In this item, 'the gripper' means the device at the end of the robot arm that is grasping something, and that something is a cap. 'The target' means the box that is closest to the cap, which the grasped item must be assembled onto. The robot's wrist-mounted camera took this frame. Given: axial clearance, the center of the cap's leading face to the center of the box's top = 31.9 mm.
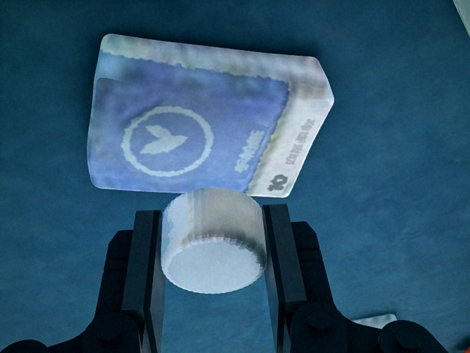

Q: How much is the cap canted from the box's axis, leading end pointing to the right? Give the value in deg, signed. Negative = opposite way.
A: 3

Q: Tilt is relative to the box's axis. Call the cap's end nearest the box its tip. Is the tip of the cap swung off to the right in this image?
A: Yes.

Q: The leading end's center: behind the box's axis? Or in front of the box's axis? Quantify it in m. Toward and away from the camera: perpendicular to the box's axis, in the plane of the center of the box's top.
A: in front, 0.0049 m

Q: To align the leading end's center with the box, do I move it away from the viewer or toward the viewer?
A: away

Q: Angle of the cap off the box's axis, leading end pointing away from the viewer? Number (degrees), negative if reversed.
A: 3

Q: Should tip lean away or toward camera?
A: toward

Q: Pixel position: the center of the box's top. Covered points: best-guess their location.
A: (204, 149)

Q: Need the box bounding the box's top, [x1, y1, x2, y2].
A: [86, 79, 335, 200]

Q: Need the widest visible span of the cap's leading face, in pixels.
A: 102 px

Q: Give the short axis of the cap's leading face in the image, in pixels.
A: 62 px

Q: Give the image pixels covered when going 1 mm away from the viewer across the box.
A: 2.0

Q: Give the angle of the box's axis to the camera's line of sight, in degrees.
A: 49 deg

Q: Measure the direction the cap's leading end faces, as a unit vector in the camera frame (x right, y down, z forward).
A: [-0.05, -0.74, 0.67]

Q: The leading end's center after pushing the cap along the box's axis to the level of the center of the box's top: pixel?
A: (204, 139)

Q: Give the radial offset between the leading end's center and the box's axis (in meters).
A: 0.0049 m
